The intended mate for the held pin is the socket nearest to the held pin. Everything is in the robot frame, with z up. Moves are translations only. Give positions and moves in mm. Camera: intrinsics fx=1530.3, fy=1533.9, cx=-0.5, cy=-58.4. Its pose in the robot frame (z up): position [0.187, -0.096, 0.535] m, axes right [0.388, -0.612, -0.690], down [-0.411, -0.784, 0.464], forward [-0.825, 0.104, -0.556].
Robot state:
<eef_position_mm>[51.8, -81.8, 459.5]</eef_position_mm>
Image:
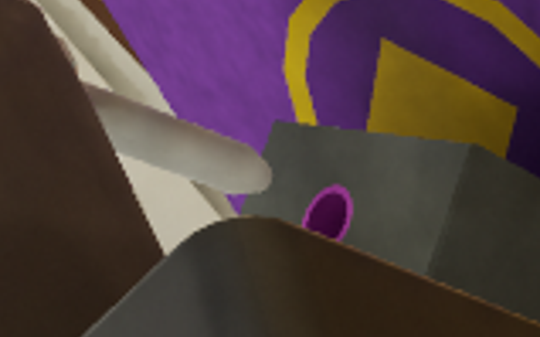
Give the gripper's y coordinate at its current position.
-81.8
